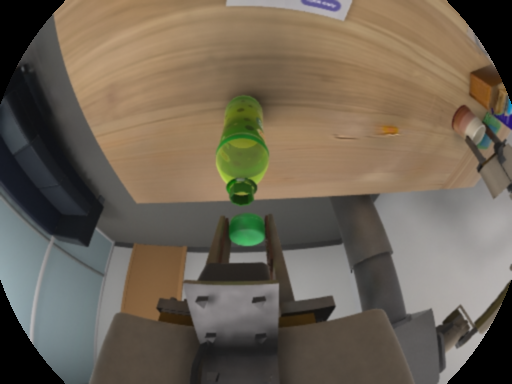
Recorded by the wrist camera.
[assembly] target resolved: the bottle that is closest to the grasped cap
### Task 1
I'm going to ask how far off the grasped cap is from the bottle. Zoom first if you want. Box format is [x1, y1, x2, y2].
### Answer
[180, 160, 290, 270]
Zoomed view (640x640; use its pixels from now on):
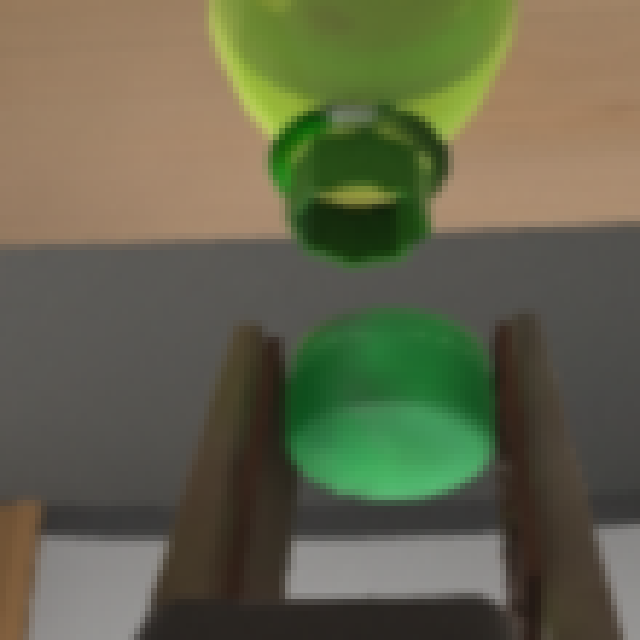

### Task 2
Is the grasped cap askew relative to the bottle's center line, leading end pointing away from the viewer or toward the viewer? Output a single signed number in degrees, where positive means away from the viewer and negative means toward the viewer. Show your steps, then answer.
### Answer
If it were straight, the grasped cap would be seen about 60° from end-on
It's seen about 56° from end-on
Its back end leans 60 - 56 = 4° toward the viewer, so its leading end points away from the viewer
Answer: 4

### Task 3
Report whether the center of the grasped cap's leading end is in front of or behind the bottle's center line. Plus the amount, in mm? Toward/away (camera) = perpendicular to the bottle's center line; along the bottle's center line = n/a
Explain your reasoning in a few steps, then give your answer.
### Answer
Leading end at [390, 367], bottle at [358, 225]
Gap along the axis ≈ 32.1 mm
Pushed straight on, it lands at [389, 199]
Its miss has a component of 26.7 px toward the viewer
Scale that way ≈ 3.71 px/mm
Offset = 26.7 / 3.71 = 7.2 mm
Answer: in front, 7.2 mm

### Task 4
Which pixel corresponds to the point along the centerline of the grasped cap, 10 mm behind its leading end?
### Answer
[390, 425]

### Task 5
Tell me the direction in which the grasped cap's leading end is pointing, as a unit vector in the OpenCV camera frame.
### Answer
[-0.02, -0.73, 0.69]

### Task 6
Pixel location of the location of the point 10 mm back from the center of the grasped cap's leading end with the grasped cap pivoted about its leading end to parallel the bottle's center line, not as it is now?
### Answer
[391, 427]

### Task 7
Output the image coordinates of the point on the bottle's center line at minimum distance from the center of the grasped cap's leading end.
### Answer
[357, 390]
